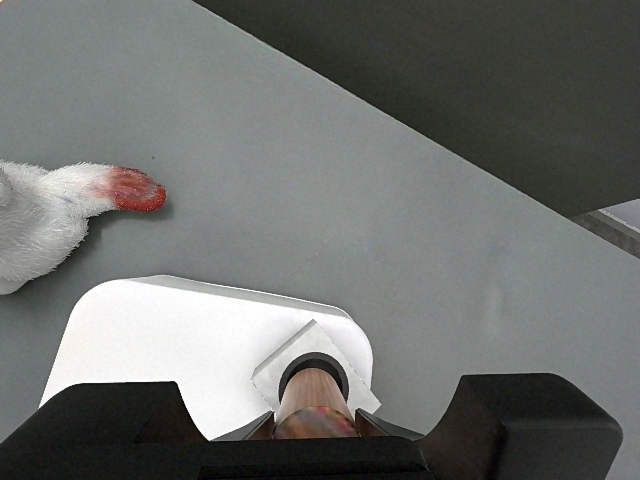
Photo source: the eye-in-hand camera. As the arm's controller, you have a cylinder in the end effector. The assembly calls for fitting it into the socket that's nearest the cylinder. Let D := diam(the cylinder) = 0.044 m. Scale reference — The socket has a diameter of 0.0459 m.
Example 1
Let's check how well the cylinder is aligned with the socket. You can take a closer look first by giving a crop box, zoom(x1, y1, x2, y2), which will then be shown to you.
zoom(230, 330, 380, 480)
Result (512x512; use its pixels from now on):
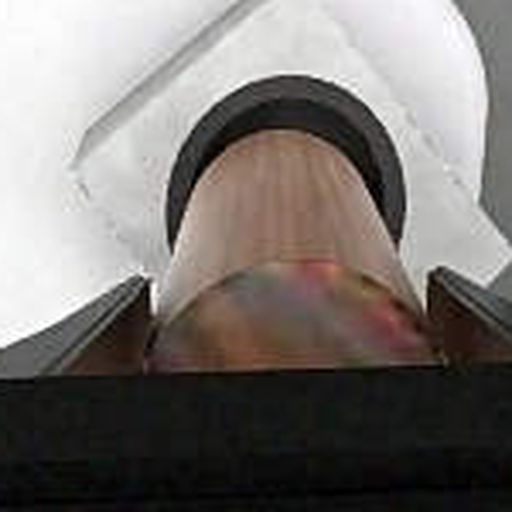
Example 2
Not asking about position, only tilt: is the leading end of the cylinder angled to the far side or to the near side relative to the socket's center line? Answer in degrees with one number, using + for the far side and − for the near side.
6
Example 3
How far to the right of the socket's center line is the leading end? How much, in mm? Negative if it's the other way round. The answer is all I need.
-3.6
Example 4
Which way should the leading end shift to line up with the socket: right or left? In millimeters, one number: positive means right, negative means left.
3.6
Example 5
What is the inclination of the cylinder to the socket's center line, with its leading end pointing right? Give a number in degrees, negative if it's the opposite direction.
3
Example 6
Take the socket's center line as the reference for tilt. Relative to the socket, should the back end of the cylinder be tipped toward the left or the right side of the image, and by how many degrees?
Toward the right side, 3 degrees
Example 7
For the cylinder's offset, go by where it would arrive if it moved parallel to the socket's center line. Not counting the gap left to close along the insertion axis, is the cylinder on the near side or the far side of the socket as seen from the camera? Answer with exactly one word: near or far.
far
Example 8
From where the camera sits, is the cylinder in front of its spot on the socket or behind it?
behind
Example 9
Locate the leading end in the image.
[280, 236]
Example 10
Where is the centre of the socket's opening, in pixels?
[287, 204]
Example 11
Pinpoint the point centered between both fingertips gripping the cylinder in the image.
[283, 296]
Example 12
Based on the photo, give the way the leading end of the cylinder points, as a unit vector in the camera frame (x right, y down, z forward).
[-0.05, 0.29, 0.95]
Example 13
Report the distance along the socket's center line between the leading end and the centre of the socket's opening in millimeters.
3.4 mm
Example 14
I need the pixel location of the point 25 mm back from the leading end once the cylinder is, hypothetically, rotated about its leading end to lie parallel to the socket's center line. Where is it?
[292, 286]
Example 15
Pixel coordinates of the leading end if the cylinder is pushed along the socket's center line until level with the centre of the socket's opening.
[278, 230]
